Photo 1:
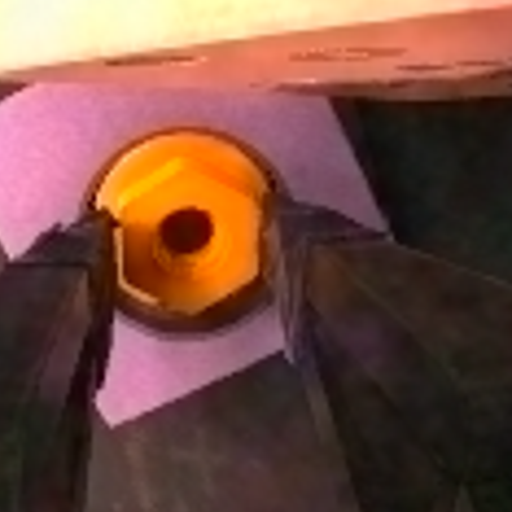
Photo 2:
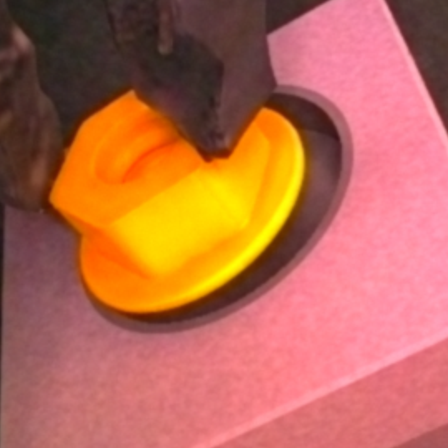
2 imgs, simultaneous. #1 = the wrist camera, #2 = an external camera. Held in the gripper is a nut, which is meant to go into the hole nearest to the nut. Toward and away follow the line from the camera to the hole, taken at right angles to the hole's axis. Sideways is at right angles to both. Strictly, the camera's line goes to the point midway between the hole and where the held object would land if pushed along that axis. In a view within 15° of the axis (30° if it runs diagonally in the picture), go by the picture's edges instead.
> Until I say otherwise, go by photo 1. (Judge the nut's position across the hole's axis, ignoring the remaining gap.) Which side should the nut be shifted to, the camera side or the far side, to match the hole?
The far side, 4.2 mm.
